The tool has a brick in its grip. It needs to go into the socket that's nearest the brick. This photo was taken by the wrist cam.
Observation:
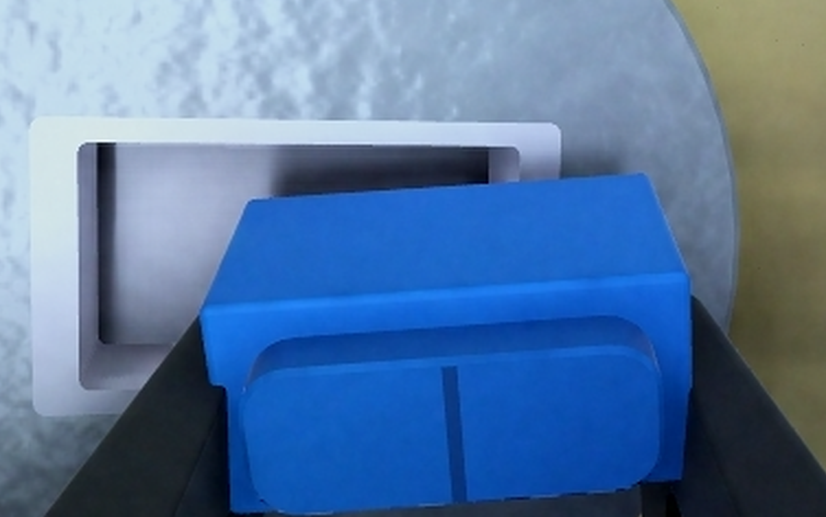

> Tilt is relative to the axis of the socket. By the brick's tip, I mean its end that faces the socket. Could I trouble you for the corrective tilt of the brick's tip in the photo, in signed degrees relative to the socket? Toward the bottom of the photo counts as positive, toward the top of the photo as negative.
+11.7°
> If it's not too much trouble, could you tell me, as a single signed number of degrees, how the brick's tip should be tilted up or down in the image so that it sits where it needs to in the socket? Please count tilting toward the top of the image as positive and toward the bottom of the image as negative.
-11.7°
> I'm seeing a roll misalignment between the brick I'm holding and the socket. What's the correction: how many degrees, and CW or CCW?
6.6° CW
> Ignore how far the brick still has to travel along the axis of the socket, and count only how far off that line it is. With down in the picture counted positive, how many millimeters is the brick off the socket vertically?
-0.6 mm
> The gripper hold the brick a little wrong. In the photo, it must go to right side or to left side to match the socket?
Left side
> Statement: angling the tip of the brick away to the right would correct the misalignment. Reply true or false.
false
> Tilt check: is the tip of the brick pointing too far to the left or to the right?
right
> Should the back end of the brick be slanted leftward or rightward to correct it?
It should be slanted rightward.
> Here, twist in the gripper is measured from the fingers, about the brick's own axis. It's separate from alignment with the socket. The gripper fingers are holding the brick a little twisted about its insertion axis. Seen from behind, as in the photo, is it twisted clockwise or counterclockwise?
Counterclockwise
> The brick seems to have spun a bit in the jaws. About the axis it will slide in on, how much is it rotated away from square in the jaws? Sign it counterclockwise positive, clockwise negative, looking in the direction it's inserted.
5.4°
